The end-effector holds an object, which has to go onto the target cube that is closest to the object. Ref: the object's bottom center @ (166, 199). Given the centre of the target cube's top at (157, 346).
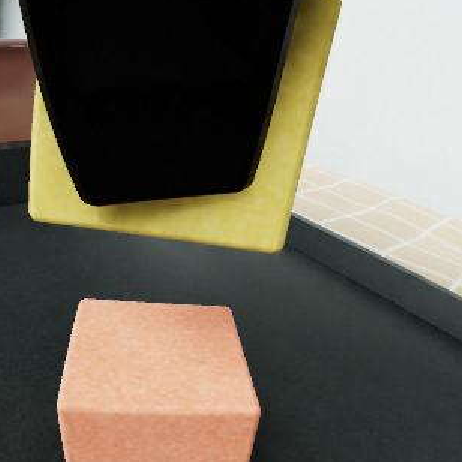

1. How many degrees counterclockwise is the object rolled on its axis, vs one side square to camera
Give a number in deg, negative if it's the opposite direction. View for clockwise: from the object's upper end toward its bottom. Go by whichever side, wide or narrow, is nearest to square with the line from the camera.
-4

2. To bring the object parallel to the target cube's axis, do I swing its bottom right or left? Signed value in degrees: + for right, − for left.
+1

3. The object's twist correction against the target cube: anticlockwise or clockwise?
The twist correction is anticlockwise.

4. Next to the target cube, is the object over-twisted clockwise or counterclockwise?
clockwise
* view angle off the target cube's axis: 53°
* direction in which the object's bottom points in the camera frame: [-0.22, 0.88, 0.42]
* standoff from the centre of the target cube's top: 29.1 mm
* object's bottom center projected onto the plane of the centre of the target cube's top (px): (154, 345)
